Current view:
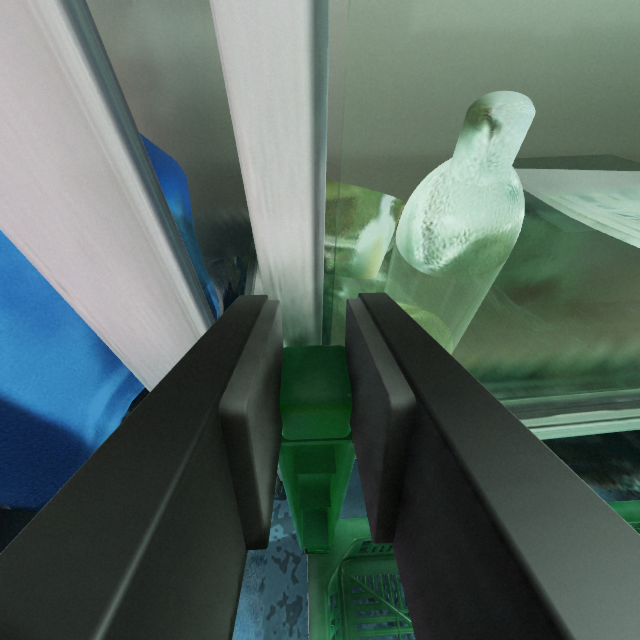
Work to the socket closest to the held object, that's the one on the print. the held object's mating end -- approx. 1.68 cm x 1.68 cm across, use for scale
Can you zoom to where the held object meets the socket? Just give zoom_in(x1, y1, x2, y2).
zoom_in(260, 470, 360, 570)
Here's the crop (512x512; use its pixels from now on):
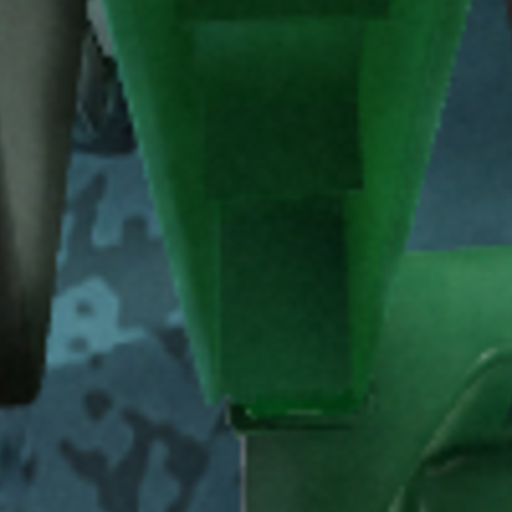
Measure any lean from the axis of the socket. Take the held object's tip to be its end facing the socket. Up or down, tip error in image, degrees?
Down 4°
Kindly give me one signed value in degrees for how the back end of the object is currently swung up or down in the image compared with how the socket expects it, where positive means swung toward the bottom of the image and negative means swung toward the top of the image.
-4°
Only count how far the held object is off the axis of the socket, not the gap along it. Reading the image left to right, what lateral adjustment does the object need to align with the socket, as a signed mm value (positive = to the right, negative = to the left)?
+2 mm
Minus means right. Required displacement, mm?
-2 mm
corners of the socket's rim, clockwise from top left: (235, 256), (356, 247), (366, 409), (237, 418)
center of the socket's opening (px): (299, 330)
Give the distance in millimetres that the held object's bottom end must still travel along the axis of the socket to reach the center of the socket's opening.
Unclear from nearly end-on: roughly 0 to 5 mm. A look from the side would help.
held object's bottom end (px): (283, 325)
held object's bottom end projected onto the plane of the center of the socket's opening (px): (284, 326)
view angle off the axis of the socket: 5°
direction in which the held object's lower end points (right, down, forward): [-0.01, 0.74, 0.67]
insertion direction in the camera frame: [-0.01, 0.70, 0.72]
